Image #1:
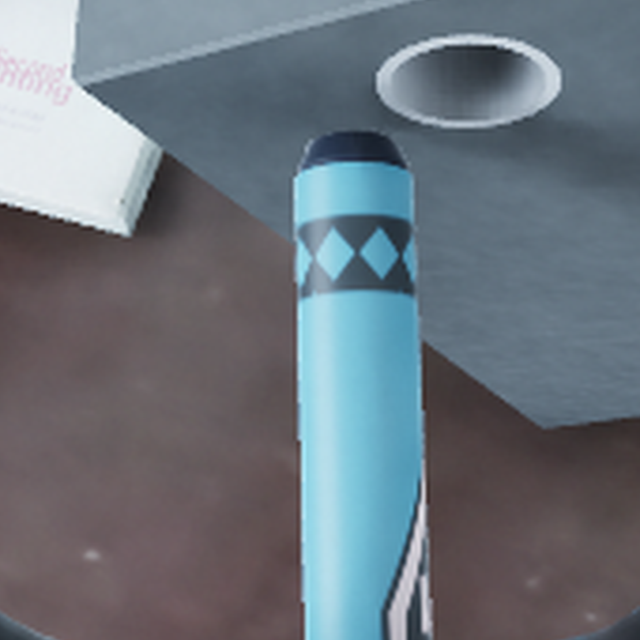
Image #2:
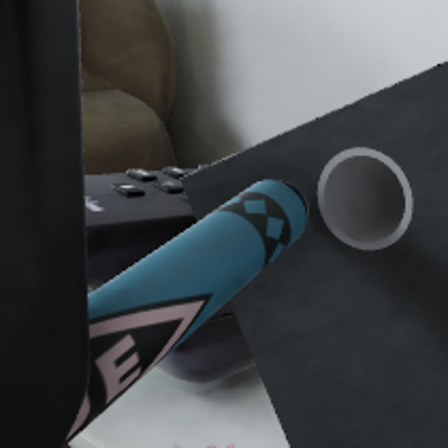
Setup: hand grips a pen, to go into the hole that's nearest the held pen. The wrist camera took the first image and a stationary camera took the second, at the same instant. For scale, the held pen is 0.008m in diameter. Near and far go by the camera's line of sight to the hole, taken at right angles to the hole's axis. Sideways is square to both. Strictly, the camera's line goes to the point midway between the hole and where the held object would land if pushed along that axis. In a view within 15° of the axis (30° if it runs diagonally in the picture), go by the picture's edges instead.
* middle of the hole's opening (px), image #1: [468, 84]
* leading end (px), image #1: [352, 136]
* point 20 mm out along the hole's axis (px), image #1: [472, 358]
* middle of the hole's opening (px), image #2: [364, 199]
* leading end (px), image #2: [288, 202]
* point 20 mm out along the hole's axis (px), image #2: [267, 249]
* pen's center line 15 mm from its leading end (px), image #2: [211, 262]
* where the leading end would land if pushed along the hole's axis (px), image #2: [306, 194]
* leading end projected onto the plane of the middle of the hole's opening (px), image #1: [352, 86]
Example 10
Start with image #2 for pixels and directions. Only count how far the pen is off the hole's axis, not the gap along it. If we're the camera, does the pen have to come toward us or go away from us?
toward us
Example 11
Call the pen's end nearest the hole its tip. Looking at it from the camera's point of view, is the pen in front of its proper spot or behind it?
behind
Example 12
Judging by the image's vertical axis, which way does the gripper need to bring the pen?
Down
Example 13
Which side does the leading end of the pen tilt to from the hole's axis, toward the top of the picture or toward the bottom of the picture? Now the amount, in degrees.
9° up
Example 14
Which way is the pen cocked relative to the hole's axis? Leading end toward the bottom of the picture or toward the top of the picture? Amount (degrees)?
9° up
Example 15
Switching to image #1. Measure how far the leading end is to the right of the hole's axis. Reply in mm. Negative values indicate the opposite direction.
-8
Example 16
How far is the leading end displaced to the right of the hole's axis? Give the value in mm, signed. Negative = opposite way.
-8
